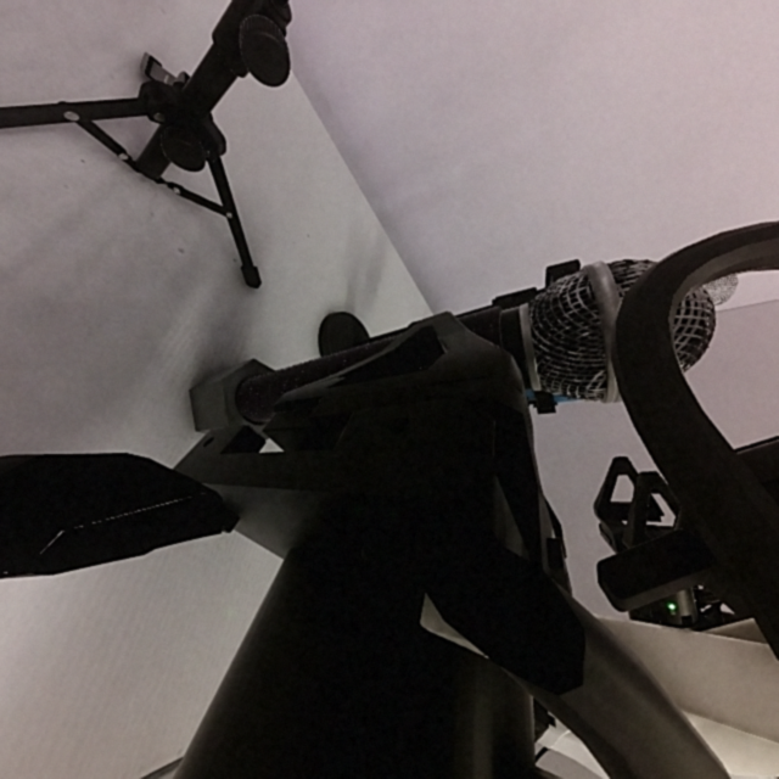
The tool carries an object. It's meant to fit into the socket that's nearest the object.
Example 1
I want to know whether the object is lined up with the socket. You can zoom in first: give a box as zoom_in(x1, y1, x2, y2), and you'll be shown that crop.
zoom_in(180, 320, 310, 450)
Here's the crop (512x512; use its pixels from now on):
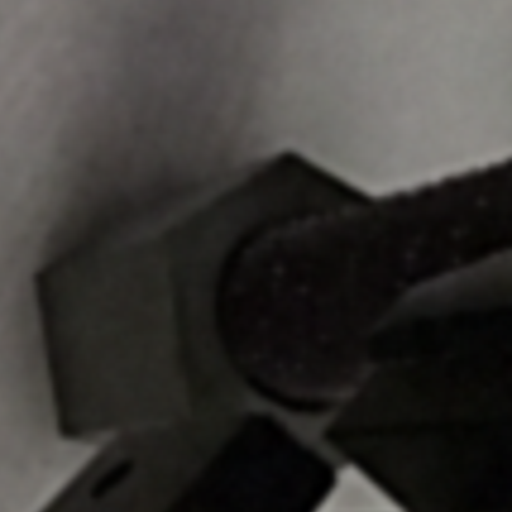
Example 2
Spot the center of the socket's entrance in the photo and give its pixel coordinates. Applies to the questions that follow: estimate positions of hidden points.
[318, 310]
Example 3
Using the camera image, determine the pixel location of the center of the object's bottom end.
[311, 311]
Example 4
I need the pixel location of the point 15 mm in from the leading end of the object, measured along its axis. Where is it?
[358, 302]
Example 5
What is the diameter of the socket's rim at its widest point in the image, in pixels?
208
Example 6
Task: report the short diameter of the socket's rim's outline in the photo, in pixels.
188
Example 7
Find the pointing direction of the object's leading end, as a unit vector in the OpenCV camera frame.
[-0.85, 0.13, 0.51]
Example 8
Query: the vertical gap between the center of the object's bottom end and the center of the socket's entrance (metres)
0.0026
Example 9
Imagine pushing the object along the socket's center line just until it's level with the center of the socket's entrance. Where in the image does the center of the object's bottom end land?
[303, 312]
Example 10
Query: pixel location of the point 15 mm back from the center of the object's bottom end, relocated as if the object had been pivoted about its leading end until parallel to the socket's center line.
[359, 301]
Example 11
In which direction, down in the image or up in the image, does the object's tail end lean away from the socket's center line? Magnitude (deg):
1 degree down
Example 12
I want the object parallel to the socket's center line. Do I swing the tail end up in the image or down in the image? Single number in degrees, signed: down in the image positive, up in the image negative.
-1
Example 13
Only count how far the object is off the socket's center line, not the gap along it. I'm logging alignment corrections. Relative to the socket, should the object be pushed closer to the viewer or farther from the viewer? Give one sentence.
It should be pushed farther from the viewer.
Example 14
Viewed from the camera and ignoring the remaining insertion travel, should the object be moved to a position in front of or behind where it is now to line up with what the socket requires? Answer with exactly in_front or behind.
behind
